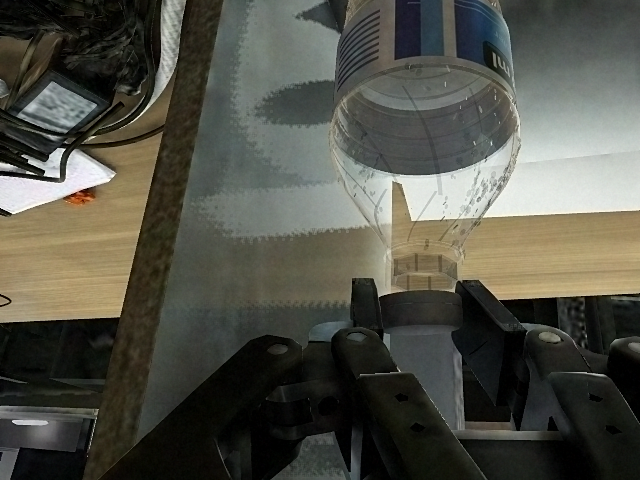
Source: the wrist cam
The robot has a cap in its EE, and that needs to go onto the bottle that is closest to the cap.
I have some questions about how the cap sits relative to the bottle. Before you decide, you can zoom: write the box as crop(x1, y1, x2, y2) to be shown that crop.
crop(370, 210, 500, 340)
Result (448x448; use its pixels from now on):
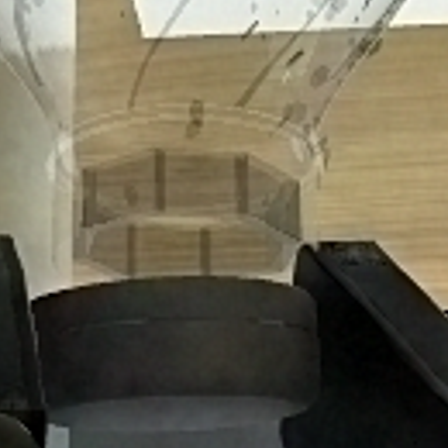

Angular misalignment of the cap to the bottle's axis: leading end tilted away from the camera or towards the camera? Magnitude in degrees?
Towards, 7°

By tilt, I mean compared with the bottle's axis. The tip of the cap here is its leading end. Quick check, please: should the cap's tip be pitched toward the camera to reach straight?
No

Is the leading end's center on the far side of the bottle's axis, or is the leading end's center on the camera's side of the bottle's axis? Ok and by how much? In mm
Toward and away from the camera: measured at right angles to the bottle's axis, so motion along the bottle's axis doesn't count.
Camera's side, 2.2 mm

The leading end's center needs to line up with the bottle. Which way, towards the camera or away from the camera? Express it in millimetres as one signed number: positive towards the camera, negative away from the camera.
-2.2

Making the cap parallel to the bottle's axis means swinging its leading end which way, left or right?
Right

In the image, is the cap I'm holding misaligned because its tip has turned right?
No
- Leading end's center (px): (162, 306)
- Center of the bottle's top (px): (183, 251)
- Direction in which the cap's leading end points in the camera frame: [-0.01, -0.95, 0.31]
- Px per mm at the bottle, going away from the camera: 3.8
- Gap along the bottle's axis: 6.1 mm
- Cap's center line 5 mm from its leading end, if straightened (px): (163, 360)
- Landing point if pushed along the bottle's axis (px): (162, 242)
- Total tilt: 8°
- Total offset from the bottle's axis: 2.9 mm
